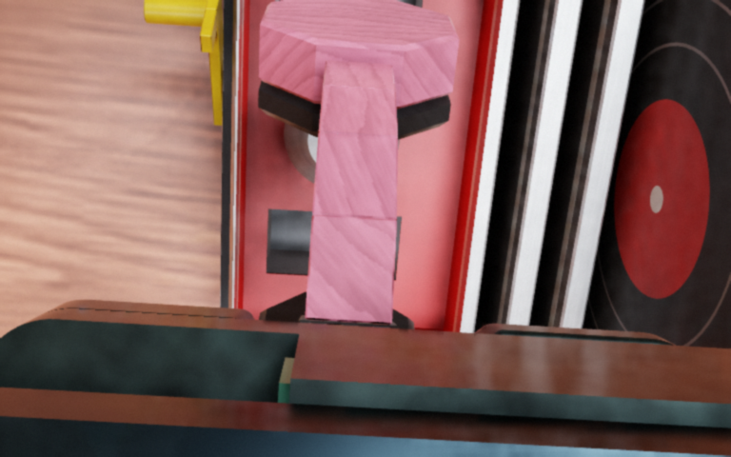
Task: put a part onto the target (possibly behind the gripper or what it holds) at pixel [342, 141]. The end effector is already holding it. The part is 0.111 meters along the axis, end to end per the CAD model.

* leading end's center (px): [345, 190]
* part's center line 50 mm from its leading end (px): [343, 282]
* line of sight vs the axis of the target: 16°
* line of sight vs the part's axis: 25°
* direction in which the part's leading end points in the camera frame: [-0.01, -0.46, 0.89]
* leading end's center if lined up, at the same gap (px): [343, 178]
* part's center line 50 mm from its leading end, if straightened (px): [348, 264]
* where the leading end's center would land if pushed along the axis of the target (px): [344, 152]
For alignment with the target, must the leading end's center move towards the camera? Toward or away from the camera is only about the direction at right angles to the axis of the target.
yes
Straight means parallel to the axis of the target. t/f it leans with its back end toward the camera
false
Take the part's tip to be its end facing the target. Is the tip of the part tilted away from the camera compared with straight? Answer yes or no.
no
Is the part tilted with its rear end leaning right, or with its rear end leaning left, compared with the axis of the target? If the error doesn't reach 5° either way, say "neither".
neither
